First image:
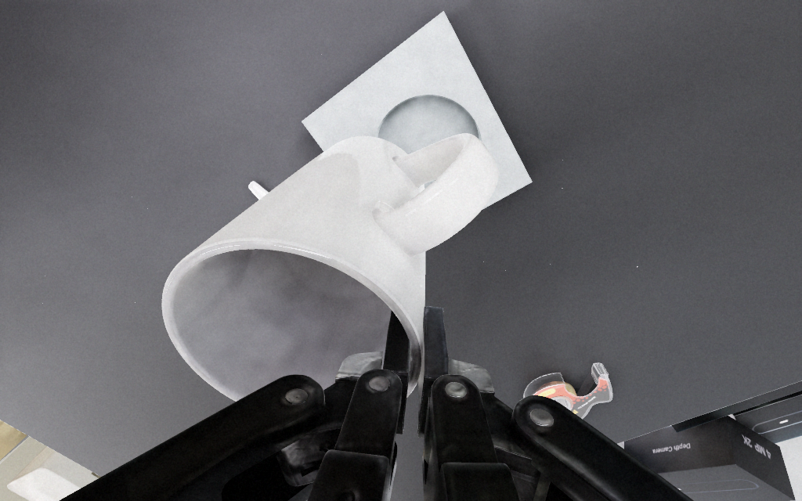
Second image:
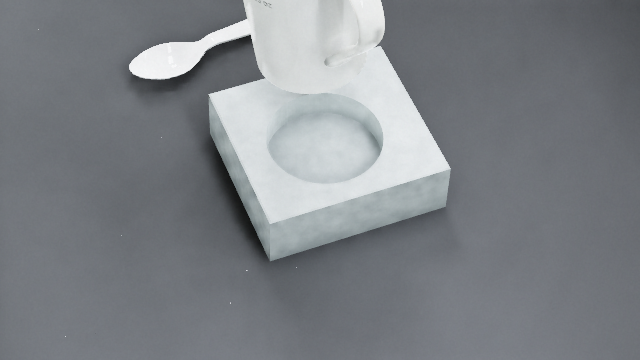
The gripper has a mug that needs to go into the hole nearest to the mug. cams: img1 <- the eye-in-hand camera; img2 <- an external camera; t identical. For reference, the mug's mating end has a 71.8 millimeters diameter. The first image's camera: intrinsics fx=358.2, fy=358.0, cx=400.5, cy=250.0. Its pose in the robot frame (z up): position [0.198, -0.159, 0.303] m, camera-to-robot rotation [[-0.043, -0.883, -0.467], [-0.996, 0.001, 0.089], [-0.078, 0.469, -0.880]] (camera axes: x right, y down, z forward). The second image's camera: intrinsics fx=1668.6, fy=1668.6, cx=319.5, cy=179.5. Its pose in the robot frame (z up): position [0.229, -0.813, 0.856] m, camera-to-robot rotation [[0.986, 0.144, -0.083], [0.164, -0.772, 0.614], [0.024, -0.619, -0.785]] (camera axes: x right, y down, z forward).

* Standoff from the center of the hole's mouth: 34 mm
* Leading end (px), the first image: [369, 191]
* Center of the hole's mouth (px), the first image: [427, 153]
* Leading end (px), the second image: [312, 56]
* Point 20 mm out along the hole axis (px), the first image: [426, 160]
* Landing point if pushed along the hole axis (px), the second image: [311, 92]
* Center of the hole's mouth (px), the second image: [324, 137]
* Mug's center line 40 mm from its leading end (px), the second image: [308, 7]
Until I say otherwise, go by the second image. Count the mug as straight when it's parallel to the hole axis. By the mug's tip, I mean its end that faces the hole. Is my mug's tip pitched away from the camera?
No.
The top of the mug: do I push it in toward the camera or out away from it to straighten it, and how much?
In toward the camera, 4 degrees
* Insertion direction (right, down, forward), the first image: [0.08, -0.47, 0.88]
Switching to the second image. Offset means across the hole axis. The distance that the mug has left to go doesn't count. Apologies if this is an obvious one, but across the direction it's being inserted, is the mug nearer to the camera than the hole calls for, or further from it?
further
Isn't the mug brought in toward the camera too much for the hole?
No
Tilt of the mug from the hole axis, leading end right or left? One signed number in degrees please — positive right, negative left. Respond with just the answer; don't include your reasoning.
4
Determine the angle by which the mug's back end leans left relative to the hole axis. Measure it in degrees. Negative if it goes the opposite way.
4
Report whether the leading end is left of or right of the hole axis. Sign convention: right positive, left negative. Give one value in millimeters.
-10
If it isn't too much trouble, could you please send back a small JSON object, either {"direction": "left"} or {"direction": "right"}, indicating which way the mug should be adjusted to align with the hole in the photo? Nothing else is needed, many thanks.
{"direction": "right"}
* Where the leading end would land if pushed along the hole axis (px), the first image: [377, 175]
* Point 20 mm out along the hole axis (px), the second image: [325, 116]
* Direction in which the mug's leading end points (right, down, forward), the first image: [0.13, -0.54, 0.83]
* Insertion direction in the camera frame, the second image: [-0.02, 0.62, 0.79]
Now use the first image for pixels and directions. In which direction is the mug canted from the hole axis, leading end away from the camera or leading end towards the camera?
Towards
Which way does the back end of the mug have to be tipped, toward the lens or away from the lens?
Toward the lens
